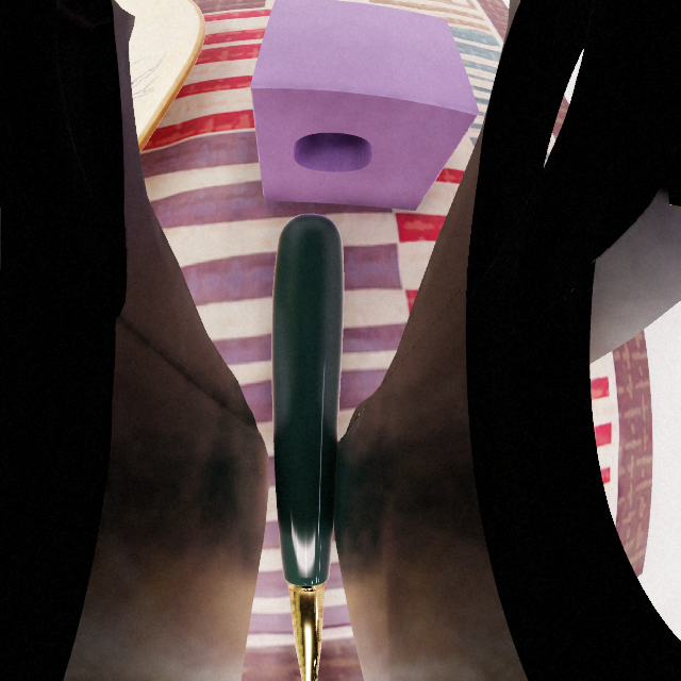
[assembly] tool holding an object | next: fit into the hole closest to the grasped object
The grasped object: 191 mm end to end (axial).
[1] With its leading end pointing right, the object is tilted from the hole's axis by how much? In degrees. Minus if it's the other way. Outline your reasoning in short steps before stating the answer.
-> Leading end at [311, 217]
50 mm back along its center line: [305, 435]
If it were straight, that would be at [306, 435]
The difference has a component of 1.3 px left
At about 4.73 px/mm, that's 1.3 / 4.73 = 0.3 mm
Its tail end leans asin(0.3 / 50) = 0° that way
=> 0
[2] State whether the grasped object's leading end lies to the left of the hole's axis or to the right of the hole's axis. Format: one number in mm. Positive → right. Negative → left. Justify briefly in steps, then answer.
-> Leading end at [311, 217], hole at [333, 153]
Gap along the axis ≈ 19.8 mm
Pushed straight in, it lands at [314, 154]
Its miss has a component of 18.6 px left
Scale that way ≈ 3.82 px/mm
Offset = 18.6 / 3.82 = 4.9 mm
=> -4.9
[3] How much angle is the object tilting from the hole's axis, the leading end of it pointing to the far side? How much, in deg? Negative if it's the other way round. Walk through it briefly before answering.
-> If it were straight, the object would be seen about 61° from end-on
It's seen about 61° from end-on
Its tail end leans 61 - 61 = 0°
=> 0
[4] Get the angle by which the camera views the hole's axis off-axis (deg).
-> 51°
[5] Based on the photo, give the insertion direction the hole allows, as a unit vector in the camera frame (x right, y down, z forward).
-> [0.00, -0.99, 0.16]
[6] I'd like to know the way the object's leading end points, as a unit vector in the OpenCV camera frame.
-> [0.01, -0.99, 0.16]
